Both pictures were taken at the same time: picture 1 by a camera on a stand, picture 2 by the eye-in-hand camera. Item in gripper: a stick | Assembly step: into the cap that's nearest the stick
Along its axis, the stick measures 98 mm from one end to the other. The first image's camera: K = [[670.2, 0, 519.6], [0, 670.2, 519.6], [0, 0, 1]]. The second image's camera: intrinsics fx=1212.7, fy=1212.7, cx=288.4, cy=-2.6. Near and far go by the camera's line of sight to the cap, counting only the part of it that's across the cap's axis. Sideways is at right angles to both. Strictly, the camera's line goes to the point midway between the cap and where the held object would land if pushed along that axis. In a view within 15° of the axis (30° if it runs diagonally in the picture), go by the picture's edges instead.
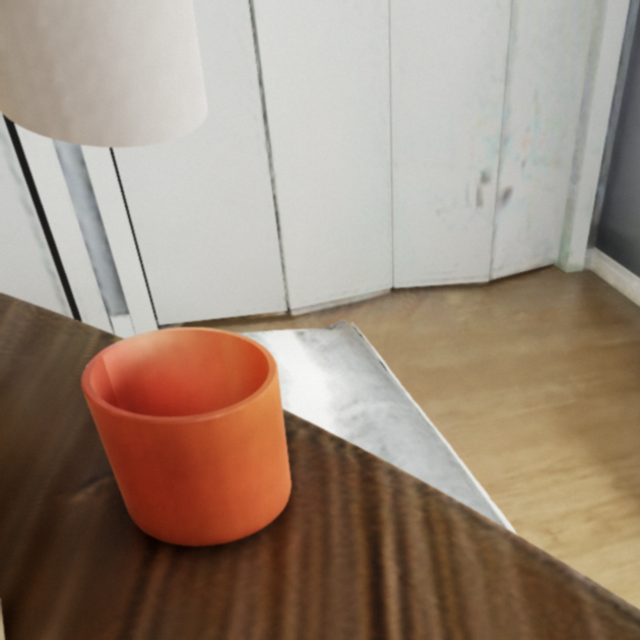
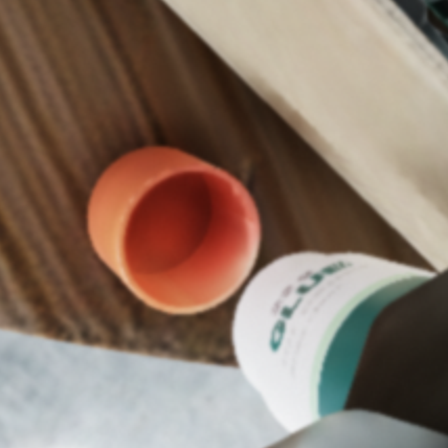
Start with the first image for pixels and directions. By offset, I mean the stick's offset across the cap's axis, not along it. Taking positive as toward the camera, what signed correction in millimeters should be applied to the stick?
+11.5 mm

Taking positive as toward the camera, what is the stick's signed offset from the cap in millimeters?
-11.5 mm

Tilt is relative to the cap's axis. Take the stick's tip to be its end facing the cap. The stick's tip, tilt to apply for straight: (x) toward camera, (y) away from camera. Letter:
x
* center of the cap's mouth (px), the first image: [183, 369]
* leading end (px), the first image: [105, 99]
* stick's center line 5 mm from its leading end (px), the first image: [94, 54]
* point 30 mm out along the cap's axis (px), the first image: [130, 146]
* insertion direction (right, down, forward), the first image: [-0.13, 0.72, 0.68]
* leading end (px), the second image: [307, 329]
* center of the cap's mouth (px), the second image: [190, 239]
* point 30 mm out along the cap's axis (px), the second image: [250, 281]
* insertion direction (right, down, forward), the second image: [-0.38, -0.03, 0.93]
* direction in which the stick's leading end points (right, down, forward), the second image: [-0.26, 0.12, 0.96]
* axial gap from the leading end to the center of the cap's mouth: 32.1 mm
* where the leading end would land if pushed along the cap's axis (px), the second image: [236, 278]
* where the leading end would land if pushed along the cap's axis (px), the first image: [163, 333]

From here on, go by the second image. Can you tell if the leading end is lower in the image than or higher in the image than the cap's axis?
lower

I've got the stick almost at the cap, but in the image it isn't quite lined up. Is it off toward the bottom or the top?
bottom
